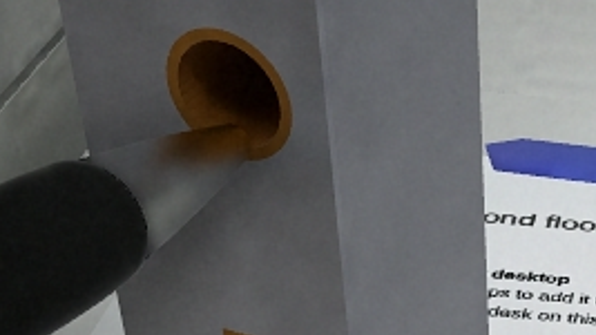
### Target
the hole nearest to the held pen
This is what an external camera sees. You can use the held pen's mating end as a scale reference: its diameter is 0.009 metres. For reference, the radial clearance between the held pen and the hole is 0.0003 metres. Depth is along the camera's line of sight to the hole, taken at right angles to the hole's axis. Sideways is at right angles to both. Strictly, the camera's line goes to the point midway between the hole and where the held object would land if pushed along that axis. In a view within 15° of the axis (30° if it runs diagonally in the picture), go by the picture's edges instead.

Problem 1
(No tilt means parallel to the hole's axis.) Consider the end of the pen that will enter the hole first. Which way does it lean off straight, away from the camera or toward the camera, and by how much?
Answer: Away from the camera, 4°
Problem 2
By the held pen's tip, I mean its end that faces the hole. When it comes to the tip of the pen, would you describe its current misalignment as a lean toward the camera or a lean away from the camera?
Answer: Away
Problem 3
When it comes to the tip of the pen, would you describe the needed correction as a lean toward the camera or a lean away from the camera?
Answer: Toward
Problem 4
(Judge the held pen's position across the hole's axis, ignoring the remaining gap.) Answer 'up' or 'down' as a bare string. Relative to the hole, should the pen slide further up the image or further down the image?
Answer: up
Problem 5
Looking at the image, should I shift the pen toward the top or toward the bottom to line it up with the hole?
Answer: Shift it toward the top of the image.
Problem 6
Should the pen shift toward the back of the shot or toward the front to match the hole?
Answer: Toward the front
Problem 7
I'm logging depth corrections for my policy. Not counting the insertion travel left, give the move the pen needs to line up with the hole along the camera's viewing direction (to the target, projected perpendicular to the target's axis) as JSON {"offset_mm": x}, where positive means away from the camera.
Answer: {"offset_mm": -2.7}
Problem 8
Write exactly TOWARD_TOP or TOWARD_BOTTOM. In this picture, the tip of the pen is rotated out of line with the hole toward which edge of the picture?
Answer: TOWARD_BOTTOM
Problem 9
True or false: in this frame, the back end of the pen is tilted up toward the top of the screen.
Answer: True
